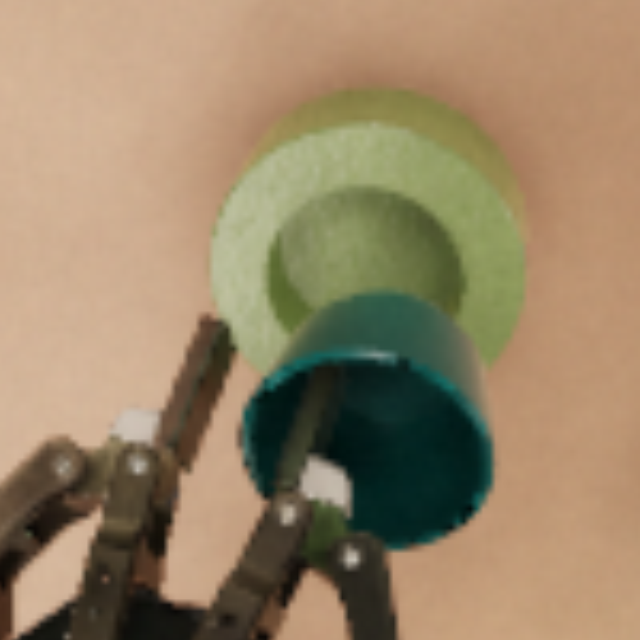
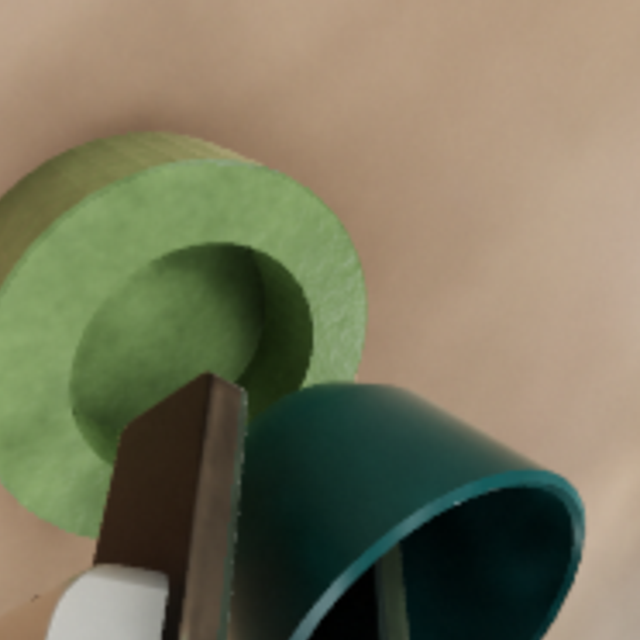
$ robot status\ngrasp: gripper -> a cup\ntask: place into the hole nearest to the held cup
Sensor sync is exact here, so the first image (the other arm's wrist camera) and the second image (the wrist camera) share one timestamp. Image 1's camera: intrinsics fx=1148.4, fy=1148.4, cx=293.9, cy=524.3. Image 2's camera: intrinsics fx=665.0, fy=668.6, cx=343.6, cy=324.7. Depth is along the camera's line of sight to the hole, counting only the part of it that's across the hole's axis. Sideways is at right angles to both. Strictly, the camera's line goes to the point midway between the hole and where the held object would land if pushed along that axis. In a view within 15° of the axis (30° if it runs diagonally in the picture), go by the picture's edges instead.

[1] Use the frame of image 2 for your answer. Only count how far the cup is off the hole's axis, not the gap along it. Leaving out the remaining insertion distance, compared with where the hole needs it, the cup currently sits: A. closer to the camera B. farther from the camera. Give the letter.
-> B

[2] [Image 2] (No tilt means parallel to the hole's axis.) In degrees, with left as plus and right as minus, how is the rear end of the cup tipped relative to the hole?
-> +5°

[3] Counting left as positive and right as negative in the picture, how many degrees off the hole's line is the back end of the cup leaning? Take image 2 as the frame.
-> 5°

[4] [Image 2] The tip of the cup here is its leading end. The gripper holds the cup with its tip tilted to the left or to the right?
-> The tip is tilted to the right.
